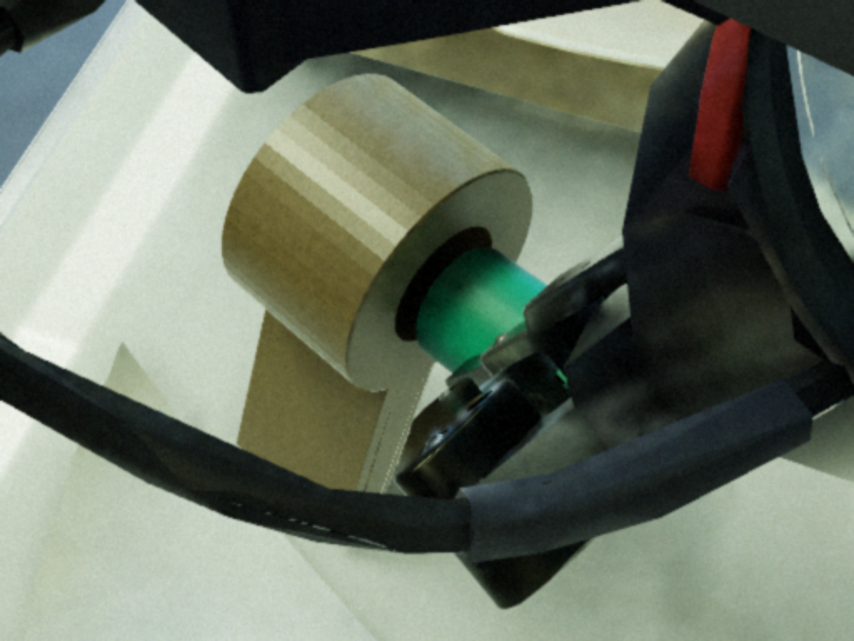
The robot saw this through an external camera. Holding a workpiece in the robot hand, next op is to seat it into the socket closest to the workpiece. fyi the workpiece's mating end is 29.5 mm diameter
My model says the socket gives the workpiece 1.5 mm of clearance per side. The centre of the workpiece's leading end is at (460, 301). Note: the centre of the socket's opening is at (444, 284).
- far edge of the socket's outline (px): (465, 301)
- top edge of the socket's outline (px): (487, 229)
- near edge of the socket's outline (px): (421, 266)
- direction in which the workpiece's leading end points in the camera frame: [-0.68, -0.50, 0.53]
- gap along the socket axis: 4.2 mm
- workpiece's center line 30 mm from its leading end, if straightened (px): (556, 377)
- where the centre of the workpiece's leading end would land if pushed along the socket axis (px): (447, 290)
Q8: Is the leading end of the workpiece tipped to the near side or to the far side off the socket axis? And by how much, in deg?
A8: far side, 9°
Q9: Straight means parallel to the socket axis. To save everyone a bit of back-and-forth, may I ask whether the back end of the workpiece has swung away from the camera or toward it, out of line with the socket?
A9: Toward
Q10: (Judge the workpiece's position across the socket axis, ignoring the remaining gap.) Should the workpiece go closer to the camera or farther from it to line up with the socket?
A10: Closer
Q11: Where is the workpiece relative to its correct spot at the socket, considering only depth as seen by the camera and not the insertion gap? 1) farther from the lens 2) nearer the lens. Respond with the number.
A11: 1
